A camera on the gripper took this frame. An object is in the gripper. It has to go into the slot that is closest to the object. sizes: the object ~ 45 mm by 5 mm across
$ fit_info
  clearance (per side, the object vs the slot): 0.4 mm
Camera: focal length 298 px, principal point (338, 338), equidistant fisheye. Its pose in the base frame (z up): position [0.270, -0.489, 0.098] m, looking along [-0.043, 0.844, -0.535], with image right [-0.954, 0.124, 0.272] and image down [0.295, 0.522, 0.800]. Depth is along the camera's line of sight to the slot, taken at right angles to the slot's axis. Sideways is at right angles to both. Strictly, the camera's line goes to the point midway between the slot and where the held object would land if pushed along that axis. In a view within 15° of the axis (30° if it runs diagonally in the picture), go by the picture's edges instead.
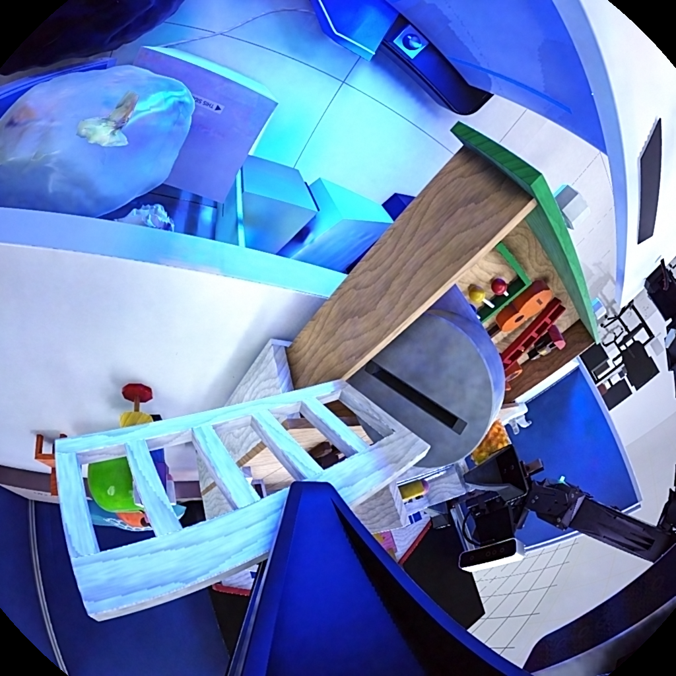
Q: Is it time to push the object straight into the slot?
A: Not yet. Tilt the object's tail end 3° toward the bottom of the picture, pivoting on its leading end. Then push it straight in.
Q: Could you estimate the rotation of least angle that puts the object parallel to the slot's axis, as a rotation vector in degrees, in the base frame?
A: [-2, -3, -2]
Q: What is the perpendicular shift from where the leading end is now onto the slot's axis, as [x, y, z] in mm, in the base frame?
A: [0.0, -0.2, -0.2]
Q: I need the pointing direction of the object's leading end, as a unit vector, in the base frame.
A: [-0.72, 0.64, -0.26]
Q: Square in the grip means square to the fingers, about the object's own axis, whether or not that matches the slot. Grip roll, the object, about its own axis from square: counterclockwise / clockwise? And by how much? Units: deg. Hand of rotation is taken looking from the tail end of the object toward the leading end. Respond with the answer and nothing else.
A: counterclockwise, 2°
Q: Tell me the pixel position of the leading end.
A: (380, 415)
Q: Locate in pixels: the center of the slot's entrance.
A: (412, 395)
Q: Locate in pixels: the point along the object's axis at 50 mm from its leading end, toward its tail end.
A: (265, 463)
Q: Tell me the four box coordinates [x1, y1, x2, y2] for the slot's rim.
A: [371, 364, 458, 428]
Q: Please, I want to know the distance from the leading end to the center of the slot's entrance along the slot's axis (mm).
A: 26.2 mm
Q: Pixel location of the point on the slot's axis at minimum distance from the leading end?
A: (380, 414)
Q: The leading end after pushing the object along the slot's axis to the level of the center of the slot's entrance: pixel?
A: (412, 395)
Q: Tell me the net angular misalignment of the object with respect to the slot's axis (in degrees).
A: 4°
